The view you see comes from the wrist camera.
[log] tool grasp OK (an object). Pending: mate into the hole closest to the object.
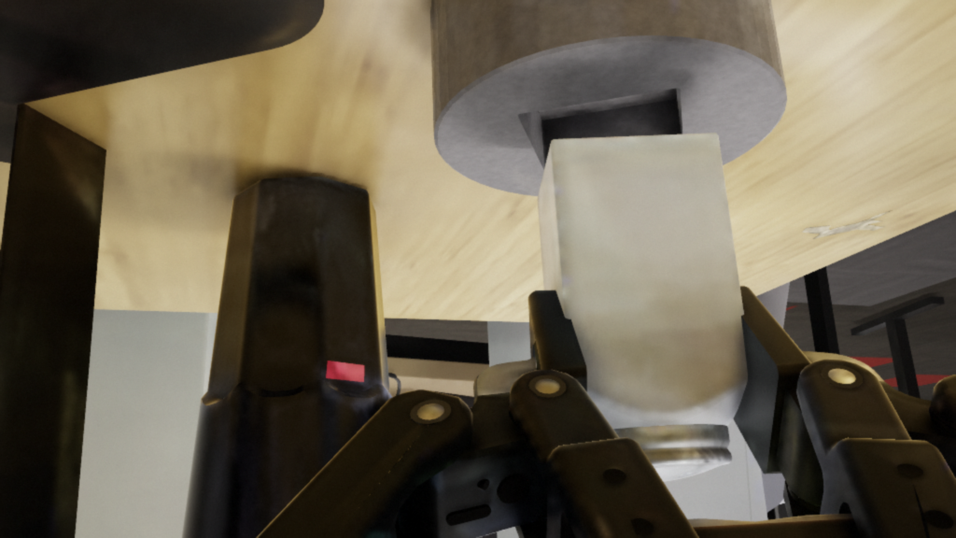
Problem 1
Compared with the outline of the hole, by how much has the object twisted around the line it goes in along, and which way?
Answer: Clockwise, 15.9°.

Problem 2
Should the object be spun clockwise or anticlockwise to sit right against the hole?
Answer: anticlockwise

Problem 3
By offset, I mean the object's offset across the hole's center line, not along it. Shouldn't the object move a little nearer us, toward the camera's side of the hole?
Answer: No

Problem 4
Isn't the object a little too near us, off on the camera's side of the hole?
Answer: Yes

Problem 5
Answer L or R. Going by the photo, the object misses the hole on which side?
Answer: R

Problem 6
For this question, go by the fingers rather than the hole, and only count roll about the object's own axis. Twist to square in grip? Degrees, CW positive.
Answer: -1.5°

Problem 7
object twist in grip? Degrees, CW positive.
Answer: +1.5°
